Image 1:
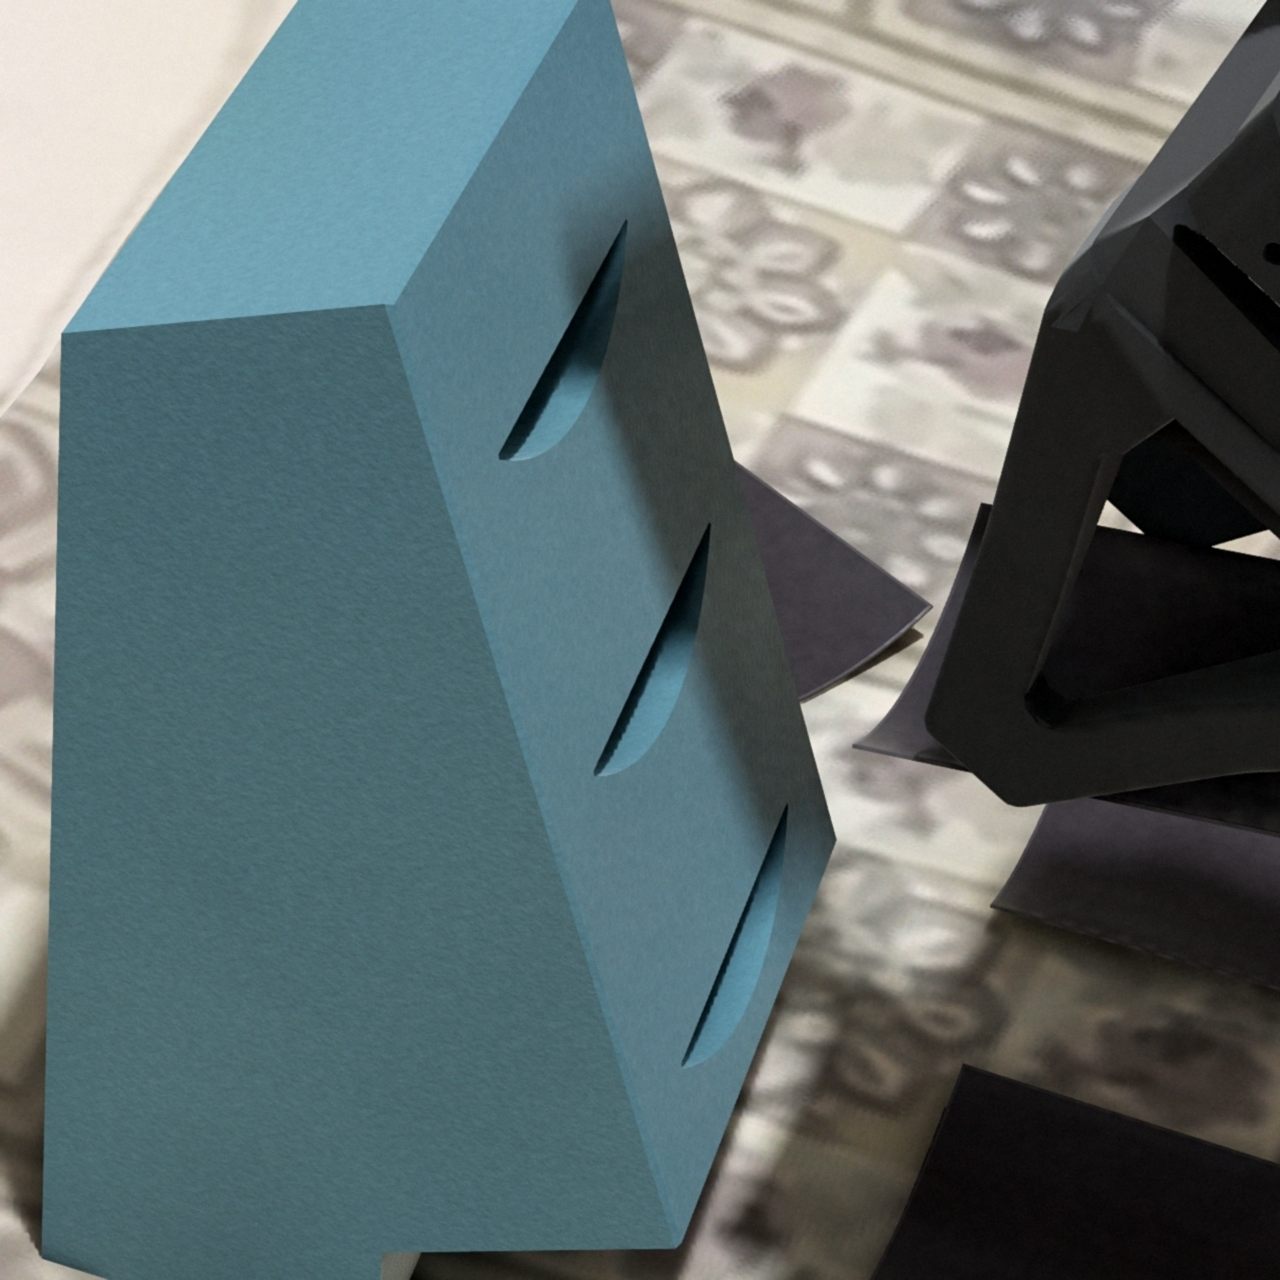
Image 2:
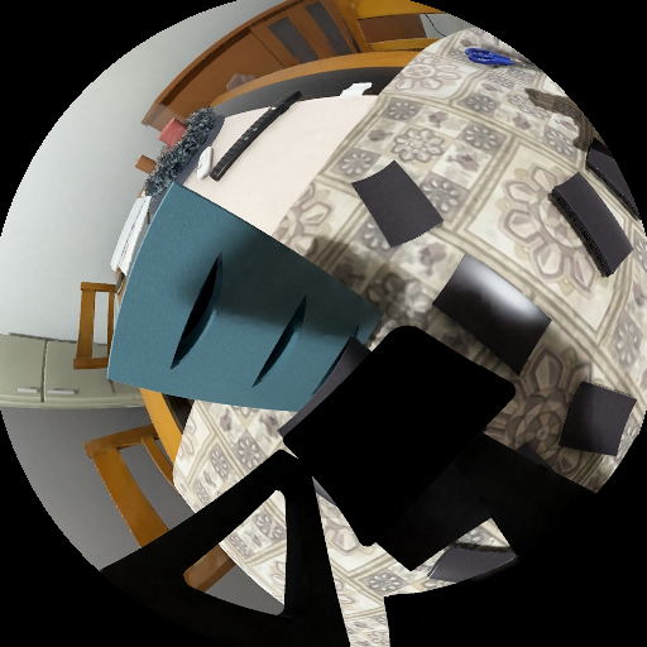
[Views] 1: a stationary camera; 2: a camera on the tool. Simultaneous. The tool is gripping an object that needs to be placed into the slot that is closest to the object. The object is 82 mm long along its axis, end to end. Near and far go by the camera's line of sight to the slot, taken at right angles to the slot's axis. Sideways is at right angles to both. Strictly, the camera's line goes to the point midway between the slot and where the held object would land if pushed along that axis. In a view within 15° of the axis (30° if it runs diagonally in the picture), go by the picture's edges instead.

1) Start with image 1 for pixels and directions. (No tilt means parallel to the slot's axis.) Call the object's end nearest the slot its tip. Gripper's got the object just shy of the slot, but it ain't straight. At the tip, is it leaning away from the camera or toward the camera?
Toward
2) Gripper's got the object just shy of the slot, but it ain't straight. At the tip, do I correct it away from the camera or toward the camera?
Away
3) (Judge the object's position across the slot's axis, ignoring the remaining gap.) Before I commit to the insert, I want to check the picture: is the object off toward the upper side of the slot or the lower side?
It's off toward the upper side in the picture.
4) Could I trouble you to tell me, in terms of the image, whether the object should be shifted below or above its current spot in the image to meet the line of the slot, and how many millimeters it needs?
Below, 1.9 mm
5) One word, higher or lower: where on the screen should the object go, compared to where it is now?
lower
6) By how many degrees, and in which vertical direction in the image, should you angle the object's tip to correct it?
14.6° down
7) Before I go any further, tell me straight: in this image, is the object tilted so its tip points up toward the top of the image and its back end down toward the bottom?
Yes
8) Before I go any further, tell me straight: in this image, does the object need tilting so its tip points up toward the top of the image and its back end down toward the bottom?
No
